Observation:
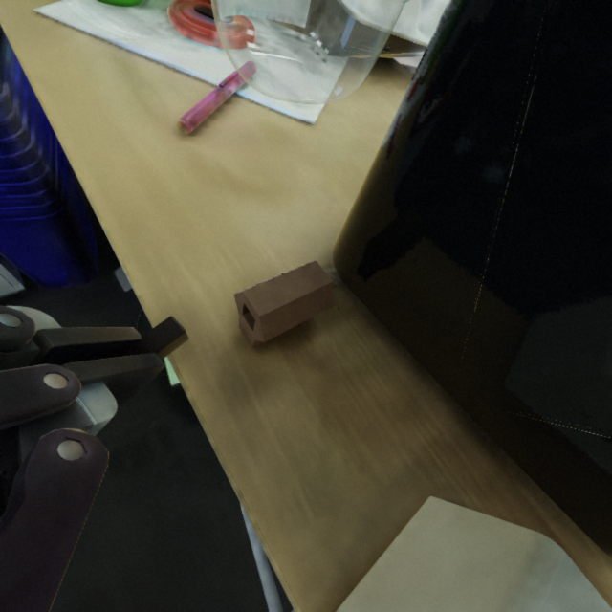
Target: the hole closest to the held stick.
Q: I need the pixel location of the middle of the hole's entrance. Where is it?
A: (248, 317)
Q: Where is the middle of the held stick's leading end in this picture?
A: (181, 326)
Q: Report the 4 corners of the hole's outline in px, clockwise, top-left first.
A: (243, 302), (255, 320), (253, 331), (242, 314)
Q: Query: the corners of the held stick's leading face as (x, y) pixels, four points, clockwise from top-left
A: (171, 314), (186, 330), (190, 338), (176, 323)
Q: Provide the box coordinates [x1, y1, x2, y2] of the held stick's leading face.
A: [171, 314, 190, 338]
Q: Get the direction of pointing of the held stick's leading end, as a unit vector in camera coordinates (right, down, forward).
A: [0.68, -0.60, 0.42]
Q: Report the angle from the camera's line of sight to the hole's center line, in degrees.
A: 73 deg
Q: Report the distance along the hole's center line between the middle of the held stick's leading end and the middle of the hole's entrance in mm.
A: 30 mm
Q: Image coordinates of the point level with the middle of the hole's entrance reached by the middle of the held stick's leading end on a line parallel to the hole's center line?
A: (243, 300)
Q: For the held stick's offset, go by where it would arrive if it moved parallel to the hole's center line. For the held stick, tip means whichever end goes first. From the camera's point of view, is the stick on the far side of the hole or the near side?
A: The near side
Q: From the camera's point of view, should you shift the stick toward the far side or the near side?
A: The far side
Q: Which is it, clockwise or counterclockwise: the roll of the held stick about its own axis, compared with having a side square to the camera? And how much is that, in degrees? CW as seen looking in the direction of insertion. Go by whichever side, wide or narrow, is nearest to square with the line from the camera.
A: Counterclockwise, 22 deg
